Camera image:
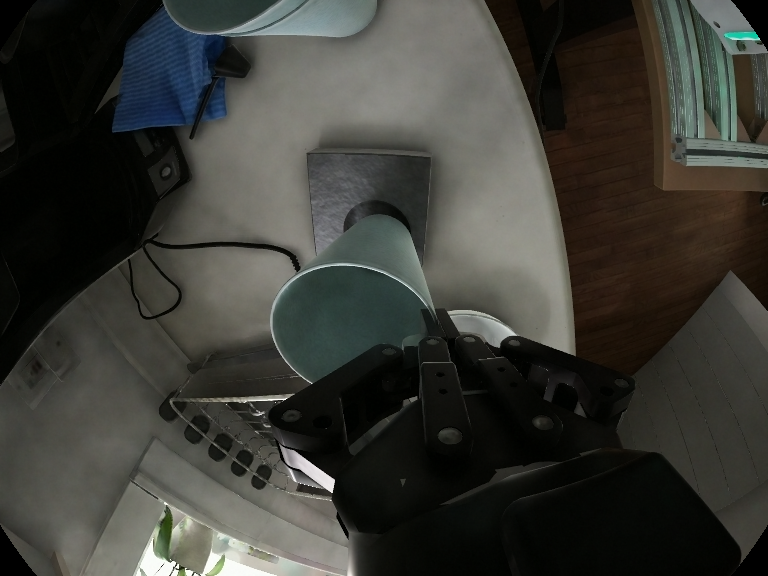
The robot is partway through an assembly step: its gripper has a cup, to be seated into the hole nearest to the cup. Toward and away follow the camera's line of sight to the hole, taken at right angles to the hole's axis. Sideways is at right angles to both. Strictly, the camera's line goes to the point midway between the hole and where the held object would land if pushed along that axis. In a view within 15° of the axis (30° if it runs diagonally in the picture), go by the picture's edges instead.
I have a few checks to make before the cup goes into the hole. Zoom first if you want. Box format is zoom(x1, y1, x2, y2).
zoom(250, 140, 540, 430)
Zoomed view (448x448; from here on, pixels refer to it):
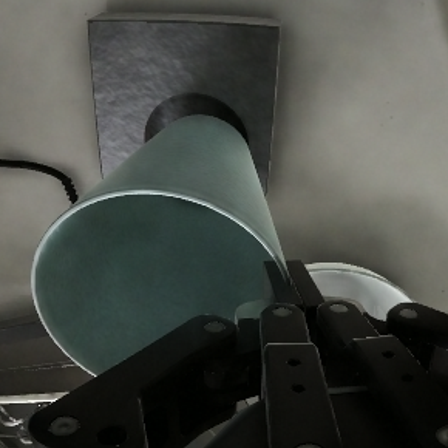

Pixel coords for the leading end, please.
[201, 161]

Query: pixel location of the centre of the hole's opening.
[195, 143]

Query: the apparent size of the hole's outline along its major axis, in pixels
107 px

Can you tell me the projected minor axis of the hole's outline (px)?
94 px

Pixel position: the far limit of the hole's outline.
[176, 184]

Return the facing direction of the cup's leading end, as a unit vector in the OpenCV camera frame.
[0.10, -0.50, 0.86]

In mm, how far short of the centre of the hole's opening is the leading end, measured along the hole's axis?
4.6 mm

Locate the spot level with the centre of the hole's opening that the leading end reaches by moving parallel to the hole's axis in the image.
[202, 158]

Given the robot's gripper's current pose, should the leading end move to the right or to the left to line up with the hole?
left

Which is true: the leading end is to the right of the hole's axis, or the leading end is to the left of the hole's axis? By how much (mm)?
right, 7.2 mm

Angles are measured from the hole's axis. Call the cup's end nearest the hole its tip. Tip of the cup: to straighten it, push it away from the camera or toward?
Toward

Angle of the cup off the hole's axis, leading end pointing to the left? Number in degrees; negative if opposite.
3

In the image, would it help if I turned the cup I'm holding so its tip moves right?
Yes

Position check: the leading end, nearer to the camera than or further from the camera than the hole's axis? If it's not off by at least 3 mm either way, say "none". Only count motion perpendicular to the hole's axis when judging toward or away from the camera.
further

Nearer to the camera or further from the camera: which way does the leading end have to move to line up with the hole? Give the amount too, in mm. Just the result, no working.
nearer, 6.6 mm
